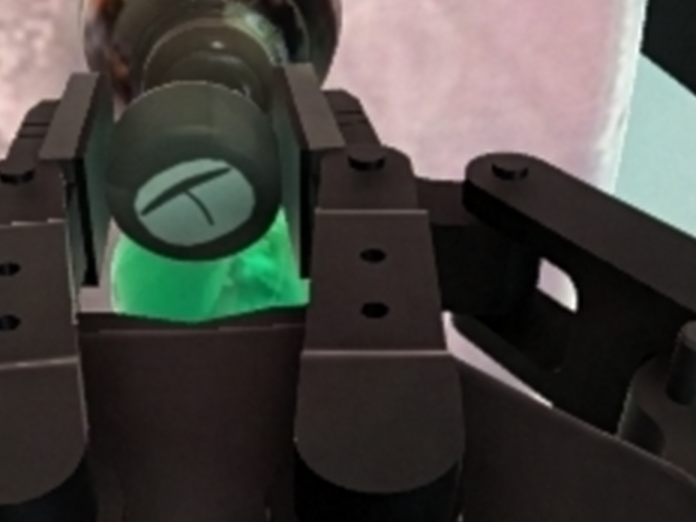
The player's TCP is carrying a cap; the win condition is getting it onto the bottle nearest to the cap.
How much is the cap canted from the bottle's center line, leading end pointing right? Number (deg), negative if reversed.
0
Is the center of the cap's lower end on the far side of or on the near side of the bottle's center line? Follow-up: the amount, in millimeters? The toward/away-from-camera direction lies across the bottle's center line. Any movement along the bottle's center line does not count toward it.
2.9 mm to the far side
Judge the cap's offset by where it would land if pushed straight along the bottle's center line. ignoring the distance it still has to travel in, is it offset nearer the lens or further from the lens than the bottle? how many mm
further from the lens, 2.9 mm
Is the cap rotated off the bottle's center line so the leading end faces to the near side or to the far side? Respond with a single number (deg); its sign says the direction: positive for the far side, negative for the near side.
-9
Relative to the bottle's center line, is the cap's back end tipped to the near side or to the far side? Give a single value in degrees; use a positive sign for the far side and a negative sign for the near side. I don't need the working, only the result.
9
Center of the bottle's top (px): (209, 102)
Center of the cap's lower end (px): (194, 147)
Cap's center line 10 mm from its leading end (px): (195, 183)
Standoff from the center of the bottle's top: 12.8 mm
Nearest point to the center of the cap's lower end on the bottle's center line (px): (211, 132)
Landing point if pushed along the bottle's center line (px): (193, 116)
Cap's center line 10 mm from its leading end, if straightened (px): (194, 175)
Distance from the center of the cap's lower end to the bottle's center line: 4.2 mm
